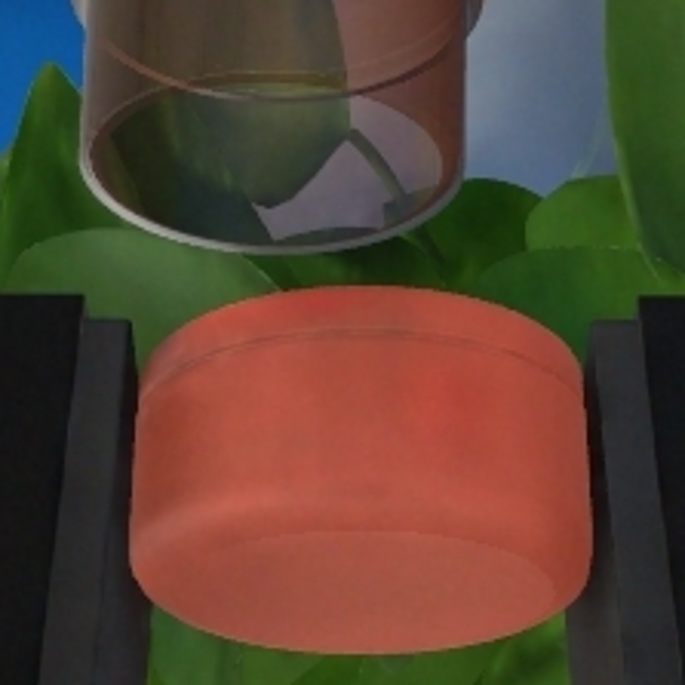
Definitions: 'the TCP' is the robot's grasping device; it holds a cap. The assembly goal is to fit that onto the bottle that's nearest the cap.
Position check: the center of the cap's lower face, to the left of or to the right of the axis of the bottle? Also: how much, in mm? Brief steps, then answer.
Leading end at [360, 379], bottle at [271, 170]
Gap along the axis ≈ 10.4 mm
Pushed straight on, it lands at [362, 241]
Its miss has a component of 91.5 px to the right
Scale that way ≈ 14.79 px/mm
Offset = 91.5 / 14.79 = 6.2 mm
Answer: 6.2 mm right
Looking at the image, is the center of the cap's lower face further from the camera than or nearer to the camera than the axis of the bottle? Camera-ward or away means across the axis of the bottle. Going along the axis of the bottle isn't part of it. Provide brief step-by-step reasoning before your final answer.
Leading end at [360, 379], bottle at [271, 170]
Gap along the axis ≈ 10.4 mm
Pushed straight on, it lands at [362, 241]
Its miss has a component of 69.5 px further from the camera
Scale that way ≈ 6.89 px/mm
Offset = 69.5 / 6.89 = 10.1 mm
Answer: further
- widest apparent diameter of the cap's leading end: 440 px
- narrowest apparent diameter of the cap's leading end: 180 px
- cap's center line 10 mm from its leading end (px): [361, 521]
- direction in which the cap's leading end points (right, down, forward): [0.01, -0.86, 0.51]
